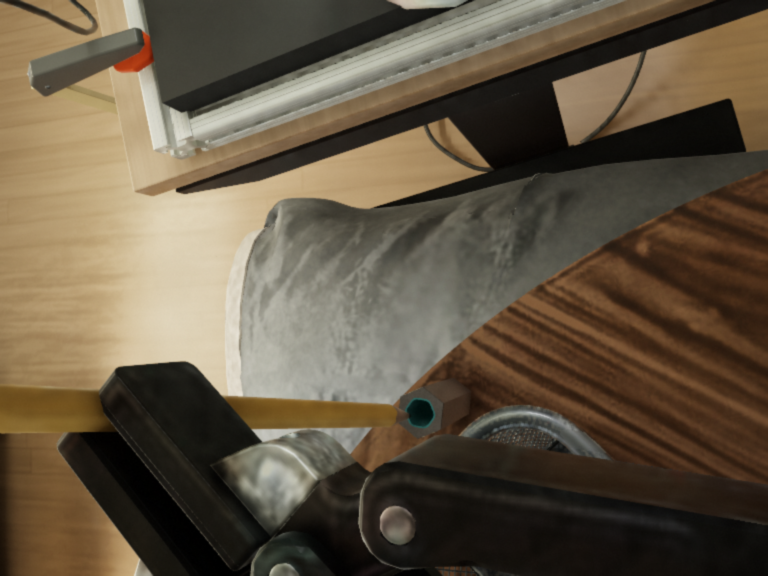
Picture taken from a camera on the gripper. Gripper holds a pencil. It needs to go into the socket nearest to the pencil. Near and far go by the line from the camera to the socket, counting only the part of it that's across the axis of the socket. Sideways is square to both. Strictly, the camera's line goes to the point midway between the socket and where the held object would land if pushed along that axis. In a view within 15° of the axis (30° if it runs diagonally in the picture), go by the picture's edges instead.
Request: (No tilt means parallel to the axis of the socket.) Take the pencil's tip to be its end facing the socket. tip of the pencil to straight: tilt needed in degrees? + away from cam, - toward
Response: +4°

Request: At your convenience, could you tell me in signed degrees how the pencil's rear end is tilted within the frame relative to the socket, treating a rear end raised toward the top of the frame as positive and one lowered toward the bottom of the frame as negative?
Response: +9°

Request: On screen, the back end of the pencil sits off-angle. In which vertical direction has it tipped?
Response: Up

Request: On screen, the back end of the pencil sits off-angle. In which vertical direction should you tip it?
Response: Down

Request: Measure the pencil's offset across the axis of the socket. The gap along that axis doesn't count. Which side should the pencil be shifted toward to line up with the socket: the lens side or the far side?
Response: the lens side

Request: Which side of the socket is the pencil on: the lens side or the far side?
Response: the far side

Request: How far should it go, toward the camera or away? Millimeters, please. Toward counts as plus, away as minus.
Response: +2.5 mm
